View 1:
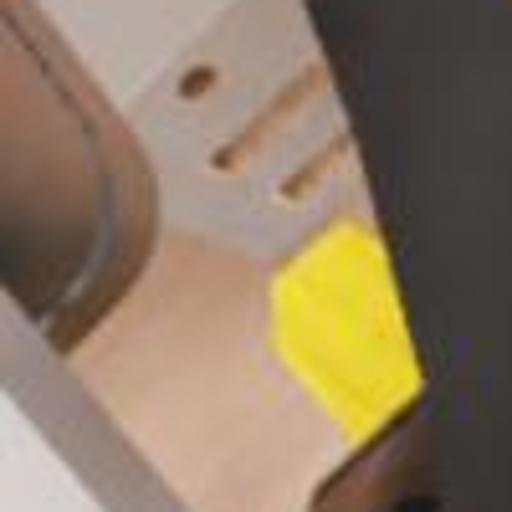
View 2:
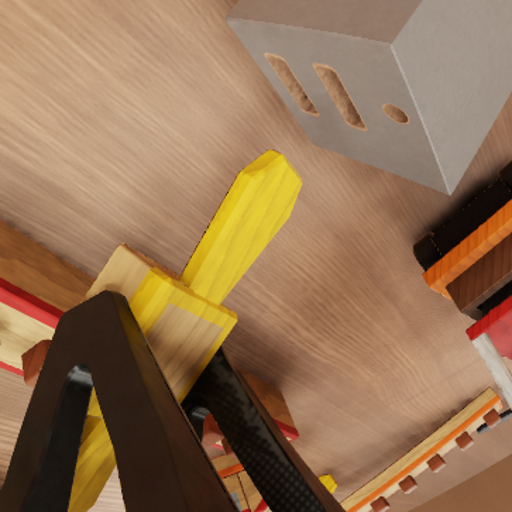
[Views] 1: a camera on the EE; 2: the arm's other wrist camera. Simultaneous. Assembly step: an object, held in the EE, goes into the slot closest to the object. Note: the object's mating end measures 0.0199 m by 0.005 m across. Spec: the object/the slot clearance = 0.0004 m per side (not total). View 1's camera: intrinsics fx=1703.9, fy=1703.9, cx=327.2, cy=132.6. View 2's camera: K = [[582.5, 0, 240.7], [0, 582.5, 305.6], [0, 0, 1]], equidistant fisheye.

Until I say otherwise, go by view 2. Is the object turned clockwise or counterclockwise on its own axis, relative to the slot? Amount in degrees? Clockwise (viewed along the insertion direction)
9° clockwise
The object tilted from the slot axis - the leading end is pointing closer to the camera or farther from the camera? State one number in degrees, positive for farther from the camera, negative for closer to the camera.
-5
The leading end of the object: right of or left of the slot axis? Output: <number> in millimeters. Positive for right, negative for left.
-1.3
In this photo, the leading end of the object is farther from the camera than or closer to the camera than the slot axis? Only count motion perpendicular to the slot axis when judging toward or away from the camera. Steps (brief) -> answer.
View 2: leading end at (287, 163), slot at (341, 98)
View 1: leading end at (311, 253), slot at (272, 117)
Let g be the gap along the axis, d the offset away from view 2's camera, and s the offset to the right in view 2
s ≈ -1.3 mm
In view 2 it looks 17.7 mm out along the axis: 0.91 g + 0.42 d = 17.7
In view 1 it looks -3.8 mm across the axis (right is positive): 0.95 d + 0.31 s = -3.8
Solving: g = 21.1 mm, d = -3.6 mm
So: closer
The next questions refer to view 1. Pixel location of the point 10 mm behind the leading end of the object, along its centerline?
(351, 312)
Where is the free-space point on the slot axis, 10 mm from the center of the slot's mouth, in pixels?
(302, 172)
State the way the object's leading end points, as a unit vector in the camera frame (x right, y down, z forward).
[-0.48, -0.67, 0.57]
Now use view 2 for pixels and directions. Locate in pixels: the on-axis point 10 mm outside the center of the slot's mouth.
(317, 131)
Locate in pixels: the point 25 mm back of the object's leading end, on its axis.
(219, 262)
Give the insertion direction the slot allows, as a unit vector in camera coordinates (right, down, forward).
[0.57, -0.82, 0.05]
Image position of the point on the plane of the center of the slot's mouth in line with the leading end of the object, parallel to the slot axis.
(340, 89)
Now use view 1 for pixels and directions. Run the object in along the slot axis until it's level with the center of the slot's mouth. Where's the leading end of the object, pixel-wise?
(247, 132)
